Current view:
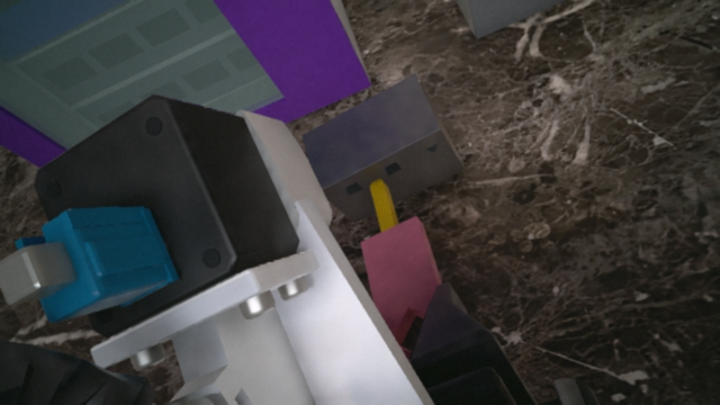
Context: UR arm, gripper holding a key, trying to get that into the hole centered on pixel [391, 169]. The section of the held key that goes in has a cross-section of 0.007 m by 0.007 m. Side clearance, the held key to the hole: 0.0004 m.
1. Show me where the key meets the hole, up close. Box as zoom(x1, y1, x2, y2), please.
zoom(310, 140, 430, 260)
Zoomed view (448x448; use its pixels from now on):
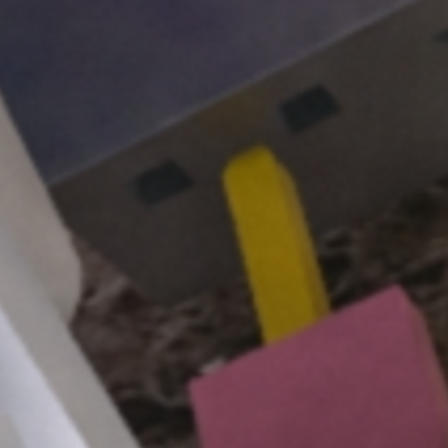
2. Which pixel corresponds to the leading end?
(253, 161)
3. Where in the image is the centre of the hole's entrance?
(305, 110)
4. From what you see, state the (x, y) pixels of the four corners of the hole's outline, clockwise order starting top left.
(266, 110), (321, 83), (343, 110), (290, 136)
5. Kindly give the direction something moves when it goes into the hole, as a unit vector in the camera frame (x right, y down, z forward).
[-0.26, -0.82, 0.52]
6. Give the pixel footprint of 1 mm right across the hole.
7.8
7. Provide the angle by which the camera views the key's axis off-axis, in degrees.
48
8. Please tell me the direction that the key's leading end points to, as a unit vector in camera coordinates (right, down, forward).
[-0.17, -0.74, 0.65]
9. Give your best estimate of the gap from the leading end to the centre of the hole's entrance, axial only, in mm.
3.7
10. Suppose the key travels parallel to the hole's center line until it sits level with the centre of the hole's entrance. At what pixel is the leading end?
(245, 138)
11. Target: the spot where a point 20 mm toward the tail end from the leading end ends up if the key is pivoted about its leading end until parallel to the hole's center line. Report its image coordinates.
(298, 289)
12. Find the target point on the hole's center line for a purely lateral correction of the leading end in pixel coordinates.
(313, 133)
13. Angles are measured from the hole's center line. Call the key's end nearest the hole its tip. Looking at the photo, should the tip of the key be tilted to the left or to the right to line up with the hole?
To the left.
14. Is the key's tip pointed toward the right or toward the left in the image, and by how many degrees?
Toward the right, 3°
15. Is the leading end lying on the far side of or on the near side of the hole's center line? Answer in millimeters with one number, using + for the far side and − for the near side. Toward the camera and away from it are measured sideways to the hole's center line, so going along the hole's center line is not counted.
1.5
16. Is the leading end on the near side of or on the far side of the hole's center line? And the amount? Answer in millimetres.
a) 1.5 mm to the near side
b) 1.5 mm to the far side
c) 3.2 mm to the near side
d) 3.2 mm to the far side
b
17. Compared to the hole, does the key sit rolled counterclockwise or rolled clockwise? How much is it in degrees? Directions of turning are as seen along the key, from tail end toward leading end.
Hard to tell from this view: probably between 22° clockwise and 11° counterclockwise. I'd look again from closer, or from another side.
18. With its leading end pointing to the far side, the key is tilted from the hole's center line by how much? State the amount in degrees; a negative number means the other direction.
9
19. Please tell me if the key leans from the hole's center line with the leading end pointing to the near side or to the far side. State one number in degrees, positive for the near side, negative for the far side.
-9
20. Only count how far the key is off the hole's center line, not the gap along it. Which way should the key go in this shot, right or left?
It should go right.
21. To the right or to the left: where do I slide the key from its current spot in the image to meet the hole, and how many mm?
To the right, 8.5 mm
